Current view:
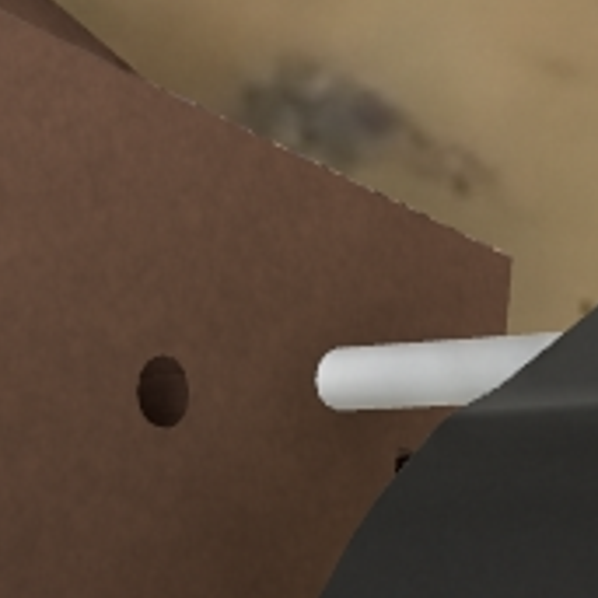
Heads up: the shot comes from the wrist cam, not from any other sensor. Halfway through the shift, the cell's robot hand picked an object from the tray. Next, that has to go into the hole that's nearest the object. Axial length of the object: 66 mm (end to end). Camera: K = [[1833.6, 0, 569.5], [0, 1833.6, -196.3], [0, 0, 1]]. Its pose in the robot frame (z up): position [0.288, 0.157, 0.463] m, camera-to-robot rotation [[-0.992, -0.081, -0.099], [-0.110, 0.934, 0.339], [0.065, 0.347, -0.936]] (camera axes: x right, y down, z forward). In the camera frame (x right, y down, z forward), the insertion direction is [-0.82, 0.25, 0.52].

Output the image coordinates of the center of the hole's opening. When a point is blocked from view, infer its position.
(163, 392)

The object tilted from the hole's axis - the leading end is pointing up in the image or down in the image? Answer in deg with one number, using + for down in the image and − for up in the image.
-1.9

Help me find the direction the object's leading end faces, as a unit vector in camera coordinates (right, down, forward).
[-0.80, 0.22, 0.56]

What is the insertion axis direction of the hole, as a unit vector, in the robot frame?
[0.74, 0.50, -0.45]

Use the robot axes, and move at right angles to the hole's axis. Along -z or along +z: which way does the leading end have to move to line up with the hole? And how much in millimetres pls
-z, 2 mm

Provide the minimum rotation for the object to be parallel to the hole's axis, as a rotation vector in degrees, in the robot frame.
[2, -2, 0]

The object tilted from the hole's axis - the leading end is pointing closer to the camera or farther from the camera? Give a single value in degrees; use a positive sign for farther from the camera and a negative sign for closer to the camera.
2.1

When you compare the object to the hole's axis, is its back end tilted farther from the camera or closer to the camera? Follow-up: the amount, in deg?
closer, 2.1 degrees

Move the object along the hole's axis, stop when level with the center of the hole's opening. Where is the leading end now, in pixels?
(139, 401)

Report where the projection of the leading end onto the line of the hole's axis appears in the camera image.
(358, 369)

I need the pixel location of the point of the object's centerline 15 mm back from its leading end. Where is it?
(482, 370)

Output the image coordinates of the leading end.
(335, 379)

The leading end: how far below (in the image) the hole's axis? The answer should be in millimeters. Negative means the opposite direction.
1

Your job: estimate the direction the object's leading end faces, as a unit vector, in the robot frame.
[0.72, 0.48, -0.50]

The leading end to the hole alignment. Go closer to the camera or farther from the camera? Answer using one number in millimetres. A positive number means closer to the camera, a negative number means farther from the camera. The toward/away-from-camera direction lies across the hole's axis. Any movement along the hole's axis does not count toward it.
-3
